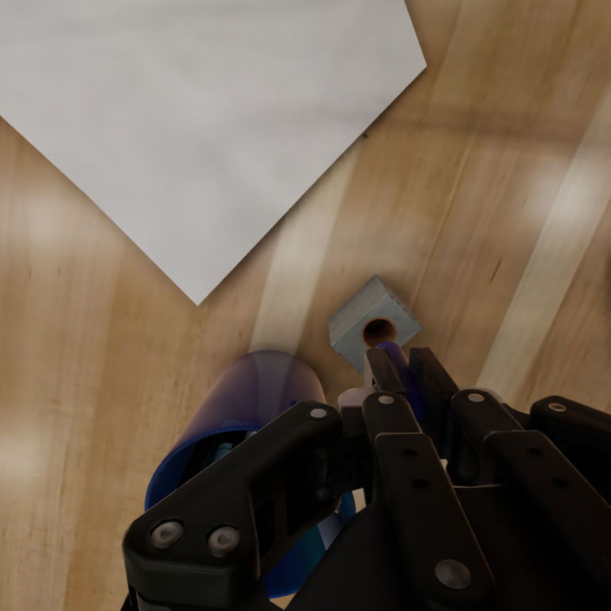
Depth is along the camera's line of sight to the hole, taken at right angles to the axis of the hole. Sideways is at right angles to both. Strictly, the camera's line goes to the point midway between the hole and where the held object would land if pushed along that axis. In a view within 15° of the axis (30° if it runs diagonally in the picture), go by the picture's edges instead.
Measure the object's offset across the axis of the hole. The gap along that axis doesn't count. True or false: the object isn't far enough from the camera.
True
